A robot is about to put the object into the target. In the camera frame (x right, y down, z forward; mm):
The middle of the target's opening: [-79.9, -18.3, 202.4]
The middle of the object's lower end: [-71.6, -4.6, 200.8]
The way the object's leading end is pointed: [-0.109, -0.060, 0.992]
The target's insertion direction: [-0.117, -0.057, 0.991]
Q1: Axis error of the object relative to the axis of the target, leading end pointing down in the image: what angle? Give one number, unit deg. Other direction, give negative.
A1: 0

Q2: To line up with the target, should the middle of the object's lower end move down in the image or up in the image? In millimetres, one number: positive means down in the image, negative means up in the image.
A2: -13.6

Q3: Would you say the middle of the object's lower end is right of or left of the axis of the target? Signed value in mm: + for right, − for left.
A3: 8.0

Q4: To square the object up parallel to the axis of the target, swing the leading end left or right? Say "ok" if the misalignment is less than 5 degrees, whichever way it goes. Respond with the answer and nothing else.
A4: ok
